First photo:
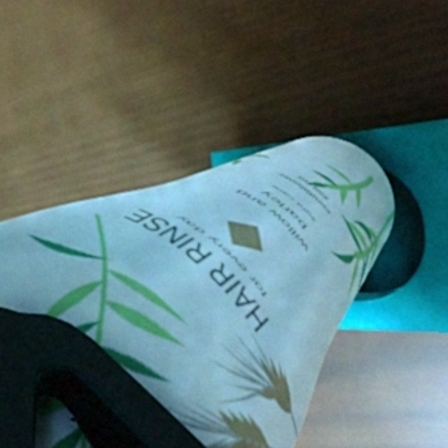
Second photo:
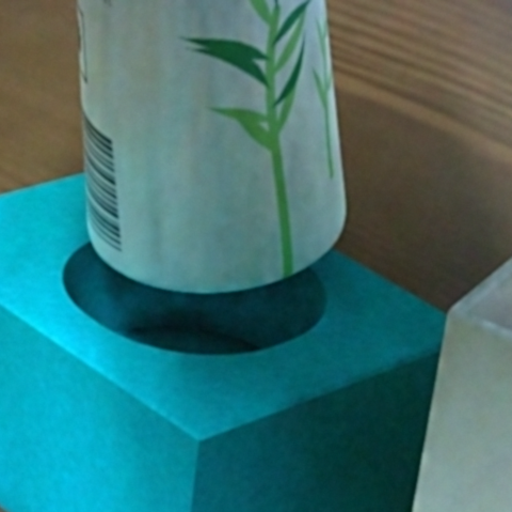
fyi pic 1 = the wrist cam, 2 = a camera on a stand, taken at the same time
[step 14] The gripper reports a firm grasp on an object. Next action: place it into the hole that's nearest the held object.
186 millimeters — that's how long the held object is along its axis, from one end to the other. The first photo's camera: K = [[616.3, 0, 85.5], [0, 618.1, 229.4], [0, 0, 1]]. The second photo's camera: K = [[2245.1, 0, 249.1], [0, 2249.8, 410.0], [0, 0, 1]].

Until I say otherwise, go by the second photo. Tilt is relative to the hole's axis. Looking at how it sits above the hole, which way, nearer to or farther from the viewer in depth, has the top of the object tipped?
Toward the viewer
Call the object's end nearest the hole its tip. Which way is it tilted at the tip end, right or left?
right
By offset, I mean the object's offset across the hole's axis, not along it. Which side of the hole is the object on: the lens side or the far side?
the far side
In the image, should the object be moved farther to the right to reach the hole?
No
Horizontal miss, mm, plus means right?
3 mm
